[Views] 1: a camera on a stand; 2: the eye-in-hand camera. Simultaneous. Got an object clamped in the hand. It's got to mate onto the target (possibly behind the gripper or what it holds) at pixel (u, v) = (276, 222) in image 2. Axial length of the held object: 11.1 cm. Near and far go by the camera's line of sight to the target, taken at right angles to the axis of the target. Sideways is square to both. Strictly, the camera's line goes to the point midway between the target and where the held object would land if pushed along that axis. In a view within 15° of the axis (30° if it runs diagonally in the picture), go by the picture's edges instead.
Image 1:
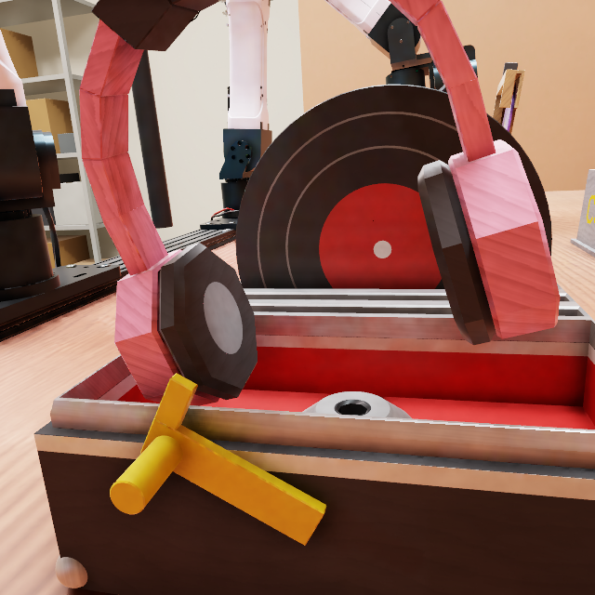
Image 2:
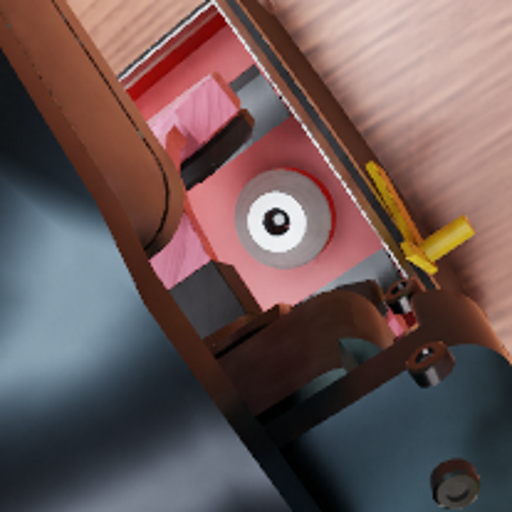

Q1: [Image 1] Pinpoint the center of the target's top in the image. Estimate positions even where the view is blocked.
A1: [352, 407]

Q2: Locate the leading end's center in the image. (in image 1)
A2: [350, 356]

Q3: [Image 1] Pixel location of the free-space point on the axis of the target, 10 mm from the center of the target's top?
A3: [351, 376]

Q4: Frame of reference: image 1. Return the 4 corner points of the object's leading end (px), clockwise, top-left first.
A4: [205, 375], [541, 294], [560, 329], [179, 412]

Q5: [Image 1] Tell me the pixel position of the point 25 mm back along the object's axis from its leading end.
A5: [320, 279]

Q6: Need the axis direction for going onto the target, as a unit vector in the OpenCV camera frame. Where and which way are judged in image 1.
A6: [0.06, 0.96, 0.26]

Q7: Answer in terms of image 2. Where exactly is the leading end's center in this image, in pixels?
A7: [264, 228]

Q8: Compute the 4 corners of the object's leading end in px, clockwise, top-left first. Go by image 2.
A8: [143, 124], [192, 86], [376, 326], [328, 357]

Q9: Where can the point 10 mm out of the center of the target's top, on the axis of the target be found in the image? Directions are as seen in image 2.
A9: [268, 225]

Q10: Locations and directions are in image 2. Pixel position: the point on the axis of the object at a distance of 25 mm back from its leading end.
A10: [262, 251]

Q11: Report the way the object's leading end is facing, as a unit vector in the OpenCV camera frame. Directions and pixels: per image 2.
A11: [0.10, -0.32, 0.94]

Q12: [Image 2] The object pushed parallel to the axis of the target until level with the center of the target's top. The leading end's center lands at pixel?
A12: [277, 221]

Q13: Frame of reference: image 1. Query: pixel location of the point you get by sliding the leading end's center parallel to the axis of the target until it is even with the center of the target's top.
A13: [352, 408]

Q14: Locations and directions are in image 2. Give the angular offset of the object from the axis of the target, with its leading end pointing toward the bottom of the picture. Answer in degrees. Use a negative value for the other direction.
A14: -15

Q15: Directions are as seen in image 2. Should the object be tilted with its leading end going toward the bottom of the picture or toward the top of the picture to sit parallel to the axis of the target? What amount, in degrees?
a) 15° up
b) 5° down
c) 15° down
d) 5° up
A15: c

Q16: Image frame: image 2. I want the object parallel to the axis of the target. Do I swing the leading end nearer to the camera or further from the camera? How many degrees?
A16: nearer, 10°

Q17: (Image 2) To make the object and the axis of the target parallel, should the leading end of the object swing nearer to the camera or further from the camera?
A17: nearer
